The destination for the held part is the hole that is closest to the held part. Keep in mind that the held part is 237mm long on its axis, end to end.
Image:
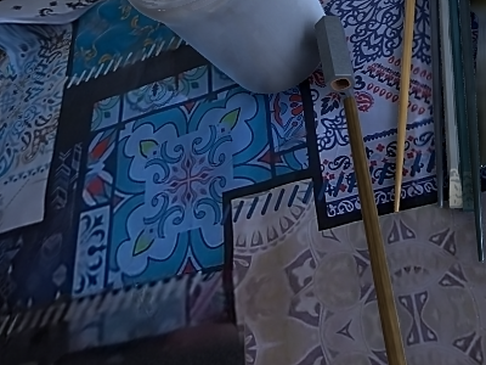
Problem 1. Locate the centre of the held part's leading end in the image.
[349, 100]
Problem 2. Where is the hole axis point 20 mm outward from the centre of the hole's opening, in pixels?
[346, 112]
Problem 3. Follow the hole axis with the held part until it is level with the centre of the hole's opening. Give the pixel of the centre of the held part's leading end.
[344, 79]
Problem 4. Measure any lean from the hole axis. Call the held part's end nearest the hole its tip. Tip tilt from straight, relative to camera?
11° away from the camera.
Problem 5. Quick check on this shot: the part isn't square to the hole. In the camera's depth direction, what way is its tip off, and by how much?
Away from the camera, 11°
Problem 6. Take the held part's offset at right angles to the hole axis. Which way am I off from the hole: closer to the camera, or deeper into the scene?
Closer to the camera.
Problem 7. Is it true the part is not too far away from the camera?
Yes
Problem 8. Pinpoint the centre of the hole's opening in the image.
[340, 84]
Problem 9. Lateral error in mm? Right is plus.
3 mm
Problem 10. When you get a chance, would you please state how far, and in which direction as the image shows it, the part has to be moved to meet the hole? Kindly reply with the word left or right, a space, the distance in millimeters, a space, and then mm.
left 3 mm
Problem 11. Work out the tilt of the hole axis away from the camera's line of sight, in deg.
54°
